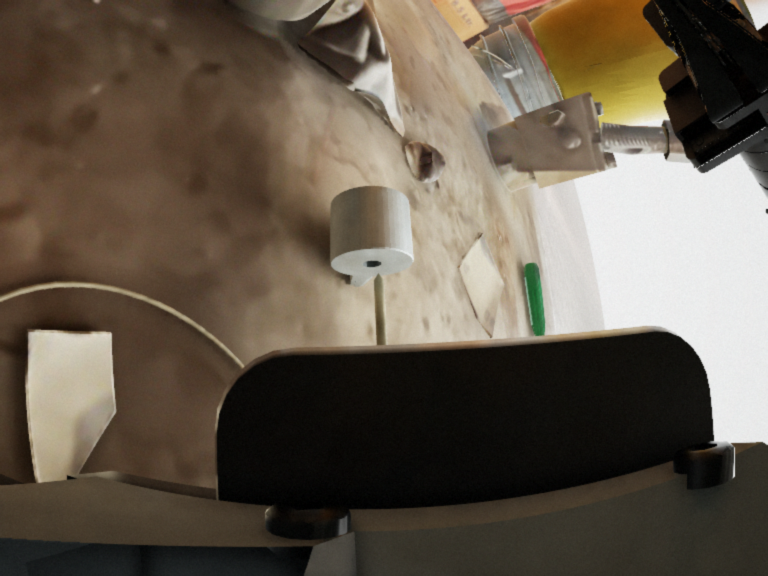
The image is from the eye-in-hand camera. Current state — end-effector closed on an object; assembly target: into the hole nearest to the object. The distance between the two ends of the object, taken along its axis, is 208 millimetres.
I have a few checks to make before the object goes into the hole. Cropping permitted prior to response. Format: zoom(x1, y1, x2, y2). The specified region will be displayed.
zoom(310, 250, 410, 350)
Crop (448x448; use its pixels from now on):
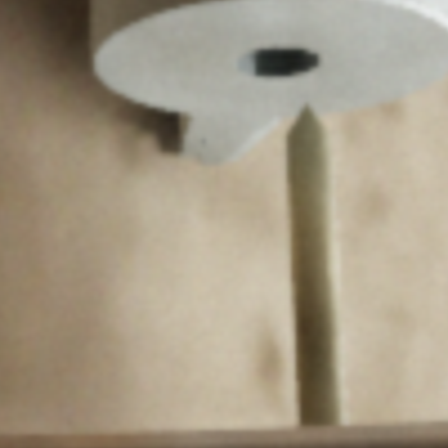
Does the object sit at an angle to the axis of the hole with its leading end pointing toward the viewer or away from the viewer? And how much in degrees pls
1° away
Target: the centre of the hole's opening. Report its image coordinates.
(277, 62)
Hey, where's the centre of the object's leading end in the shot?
(307, 102)
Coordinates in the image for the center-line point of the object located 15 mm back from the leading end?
(315, 278)
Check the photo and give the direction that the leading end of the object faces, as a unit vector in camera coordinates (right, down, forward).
[-0.05, -0.96, 0.29]
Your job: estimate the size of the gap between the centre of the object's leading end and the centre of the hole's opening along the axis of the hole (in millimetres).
3.6
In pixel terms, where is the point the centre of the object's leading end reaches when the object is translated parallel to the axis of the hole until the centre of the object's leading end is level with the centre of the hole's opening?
(305, 62)
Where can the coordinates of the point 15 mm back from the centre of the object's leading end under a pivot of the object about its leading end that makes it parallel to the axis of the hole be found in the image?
(315, 278)
